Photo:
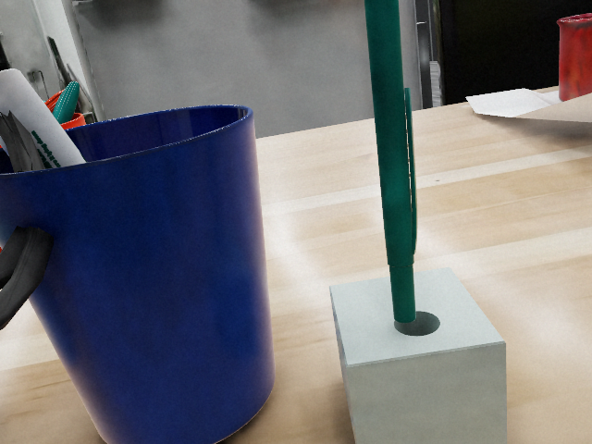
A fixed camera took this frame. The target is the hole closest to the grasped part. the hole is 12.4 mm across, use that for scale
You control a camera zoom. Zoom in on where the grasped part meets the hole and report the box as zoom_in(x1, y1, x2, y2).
zoom_in(320, 170, 500, 350)
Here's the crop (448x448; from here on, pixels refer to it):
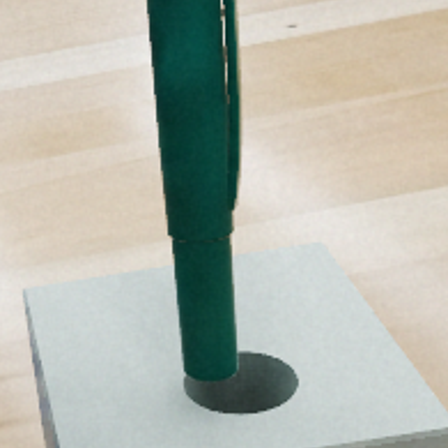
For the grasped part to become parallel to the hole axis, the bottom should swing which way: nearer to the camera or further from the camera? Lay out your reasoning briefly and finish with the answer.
If it were straight, the grasped part would be seen about 57° from end-on
It's seen about 67° from end-on
Its upper end leans 67 - 57 = 10° further from the camera, so its bottom points nearer to the camera
Answer: Further
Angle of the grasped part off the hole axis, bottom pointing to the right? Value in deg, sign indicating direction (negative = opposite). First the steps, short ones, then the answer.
Bottom at (211, 373)
30 mm back along its center line: (192, 103)
If it were straight, that would be at (188, 117)
The difference has a component of 4.9 px to the right
At about 9.9 px/mm, that's 4.9 / 9.9 = 0.5 mm
Its upper end leans asin(0.5 / 30) = 1° that way, so its bottom points to the left
Answer: -1
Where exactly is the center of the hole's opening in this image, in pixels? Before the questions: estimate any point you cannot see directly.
(240, 381)
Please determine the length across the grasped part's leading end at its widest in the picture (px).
56 px
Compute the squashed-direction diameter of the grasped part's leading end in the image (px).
22 px
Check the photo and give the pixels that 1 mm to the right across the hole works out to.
9.3
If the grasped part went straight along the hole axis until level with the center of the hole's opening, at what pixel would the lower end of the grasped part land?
(212, 387)
